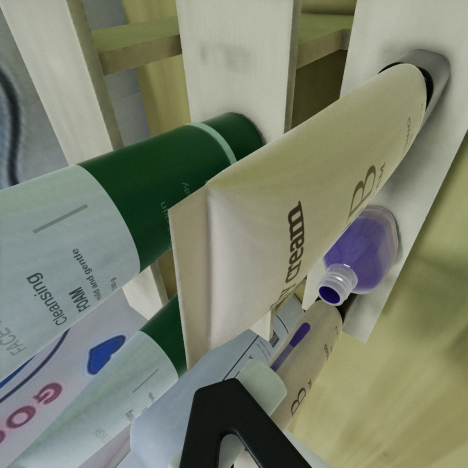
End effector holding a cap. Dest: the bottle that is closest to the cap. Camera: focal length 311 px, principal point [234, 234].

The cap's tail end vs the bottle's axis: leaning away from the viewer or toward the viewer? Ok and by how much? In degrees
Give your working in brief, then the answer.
If it were straight, the cap would be seen about 58° from end-on
It's seen about 59° from end-on
Its tail end leans 59 - 58 = 1° away from the viewer, so its leading end points toward the viewer
Answer: away, 1°
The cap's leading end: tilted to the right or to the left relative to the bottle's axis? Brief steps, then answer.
Leading end at [307, 325]
30 mm back along its center line: [263, 381]
If it were straight, that would be at [266, 384]
The difference has a component of 4.3 px to the left
At about 2.99 px/mm, that's 4.3 / 2.99 = 1.4 mm
Its tail end leans asin(1.4 / 30) = 3° that way, so its leading end points to the right
Answer: right
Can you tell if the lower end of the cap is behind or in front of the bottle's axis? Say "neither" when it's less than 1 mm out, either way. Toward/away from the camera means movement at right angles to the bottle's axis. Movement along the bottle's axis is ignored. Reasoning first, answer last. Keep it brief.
Leading end at [307, 325], bottle at [329, 295]
Gap along the axis ≈ 12.7 mm
Pushed straight in, it lands at [321, 304]
Its miss has a component of 11.8 px away from the viewer
Scale that way ≈ 1.42 px/mm
Offset = 11.8 / 1.42 = 8.3 mm
Answer: behind
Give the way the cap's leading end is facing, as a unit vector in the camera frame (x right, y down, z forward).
[0.66, -0.52, 0.55]
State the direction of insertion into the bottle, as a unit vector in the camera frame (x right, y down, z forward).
[0.62, -0.54, 0.57]
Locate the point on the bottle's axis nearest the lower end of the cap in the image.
[314, 316]
